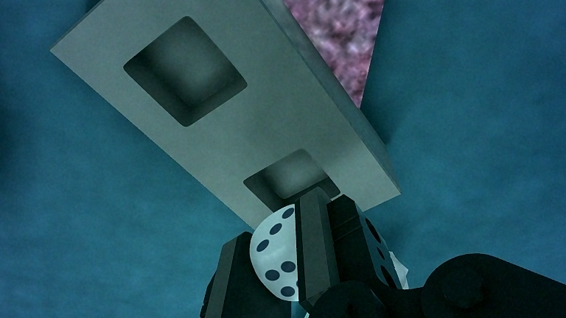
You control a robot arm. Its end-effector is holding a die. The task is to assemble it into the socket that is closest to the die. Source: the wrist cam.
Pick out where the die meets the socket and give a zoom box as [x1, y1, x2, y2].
[140, 38, 420, 318]
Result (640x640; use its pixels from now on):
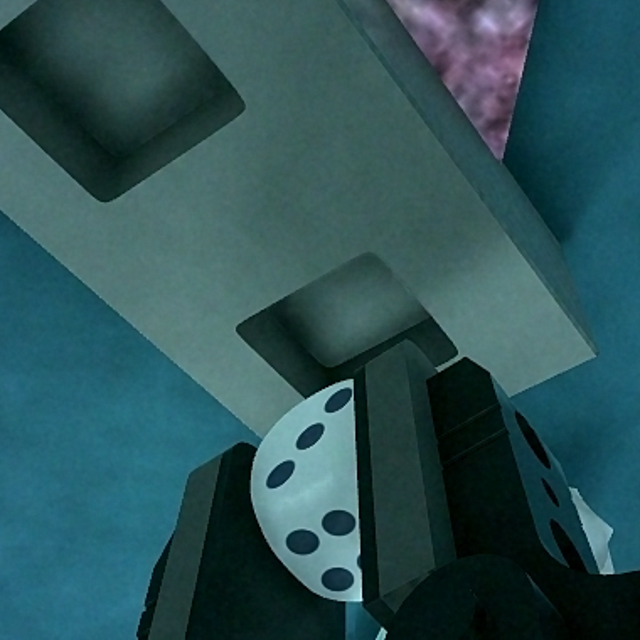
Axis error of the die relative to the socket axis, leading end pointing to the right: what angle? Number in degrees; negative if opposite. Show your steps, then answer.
Leading end at [351, 440]
10 mm back along its center line: [355, 493]
If it were straight, that would be at [354, 506]
The difference has a component of 0.9 px to the right
At about 8.75 px/mm, that's 0.9 / 8.75 = 0.1 mm
Its tail end leans asin(0.1 / 10) = 1° that way, so its leading end points to the left
Answer: -1
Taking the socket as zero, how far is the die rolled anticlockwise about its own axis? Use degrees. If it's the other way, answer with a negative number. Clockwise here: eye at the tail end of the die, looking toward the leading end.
-1
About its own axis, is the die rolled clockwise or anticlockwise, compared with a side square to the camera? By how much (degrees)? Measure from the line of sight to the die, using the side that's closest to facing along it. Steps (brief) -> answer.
Across its leading end, its midline runs from [294, 473] to [411, 405]
Square to the camera, that would run from [280, 444] to [422, 435]
So it's rolled about 31° anticlockwise
Answer: 31° anticlockwise
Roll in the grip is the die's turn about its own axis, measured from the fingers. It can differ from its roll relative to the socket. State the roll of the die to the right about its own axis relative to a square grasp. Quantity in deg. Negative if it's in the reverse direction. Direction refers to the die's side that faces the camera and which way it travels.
1
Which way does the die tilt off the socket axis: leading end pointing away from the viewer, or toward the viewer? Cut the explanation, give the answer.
away
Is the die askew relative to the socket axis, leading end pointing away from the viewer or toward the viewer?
away
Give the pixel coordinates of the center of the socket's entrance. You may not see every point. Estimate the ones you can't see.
[348, 341]
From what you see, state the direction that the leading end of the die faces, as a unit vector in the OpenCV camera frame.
[-0.01, -0.44, 0.90]
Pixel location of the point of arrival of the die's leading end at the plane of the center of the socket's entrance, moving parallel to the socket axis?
[347, 339]
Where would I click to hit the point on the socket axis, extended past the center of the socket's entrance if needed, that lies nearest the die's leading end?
[353, 441]
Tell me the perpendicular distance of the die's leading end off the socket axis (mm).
0.4
